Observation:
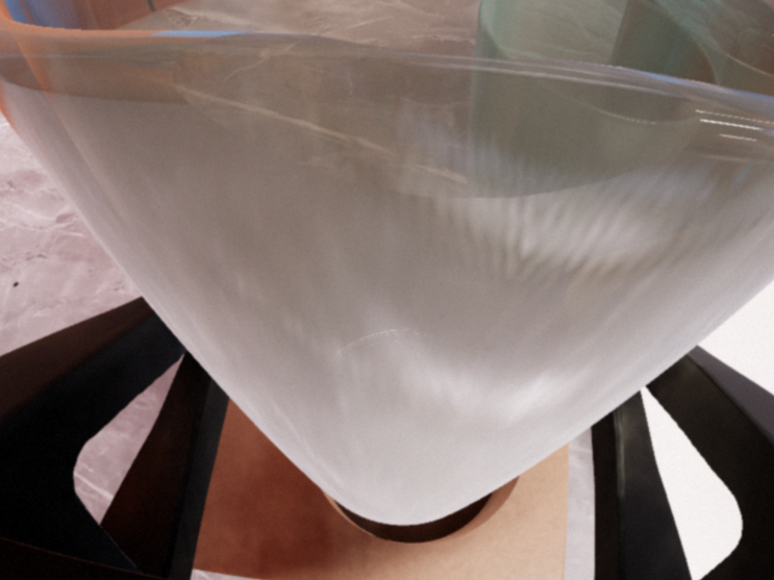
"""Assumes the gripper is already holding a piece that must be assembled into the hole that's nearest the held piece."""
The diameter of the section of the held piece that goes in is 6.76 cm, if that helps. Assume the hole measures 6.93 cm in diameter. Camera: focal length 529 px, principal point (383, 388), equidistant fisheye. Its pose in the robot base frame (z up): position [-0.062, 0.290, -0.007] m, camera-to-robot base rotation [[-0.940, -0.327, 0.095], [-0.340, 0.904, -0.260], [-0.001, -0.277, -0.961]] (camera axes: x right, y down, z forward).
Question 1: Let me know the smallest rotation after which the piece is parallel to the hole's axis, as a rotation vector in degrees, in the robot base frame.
[-8, -2, 0]

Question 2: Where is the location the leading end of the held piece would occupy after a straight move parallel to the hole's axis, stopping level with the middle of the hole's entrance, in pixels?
(401, 431)

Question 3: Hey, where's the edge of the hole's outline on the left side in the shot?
(306, 432)

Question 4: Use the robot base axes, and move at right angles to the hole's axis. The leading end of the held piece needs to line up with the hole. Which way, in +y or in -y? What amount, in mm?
-y, 1 mm

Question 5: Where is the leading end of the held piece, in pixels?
(402, 427)

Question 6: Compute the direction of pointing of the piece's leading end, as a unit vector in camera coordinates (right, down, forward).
[-0.01, 0.41, 0.91]

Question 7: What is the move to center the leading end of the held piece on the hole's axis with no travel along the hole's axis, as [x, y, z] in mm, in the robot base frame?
[-4.8, -1.4, 0.0]

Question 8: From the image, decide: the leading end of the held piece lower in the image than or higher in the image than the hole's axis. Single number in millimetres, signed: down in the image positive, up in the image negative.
0

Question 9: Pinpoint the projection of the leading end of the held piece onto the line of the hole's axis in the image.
(419, 428)

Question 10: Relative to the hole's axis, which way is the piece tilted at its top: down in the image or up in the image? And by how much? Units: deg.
Up, 8°

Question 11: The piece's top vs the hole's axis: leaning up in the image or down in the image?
Up

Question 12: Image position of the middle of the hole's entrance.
(418, 432)

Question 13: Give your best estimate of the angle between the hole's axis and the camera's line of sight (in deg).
12°

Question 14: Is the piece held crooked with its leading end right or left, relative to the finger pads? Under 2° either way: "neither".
neither

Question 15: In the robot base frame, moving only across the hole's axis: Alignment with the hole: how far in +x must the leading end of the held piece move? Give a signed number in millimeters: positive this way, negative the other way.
-5

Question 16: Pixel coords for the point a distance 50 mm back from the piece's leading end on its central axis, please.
(412, 346)

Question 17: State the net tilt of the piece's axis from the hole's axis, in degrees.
8°
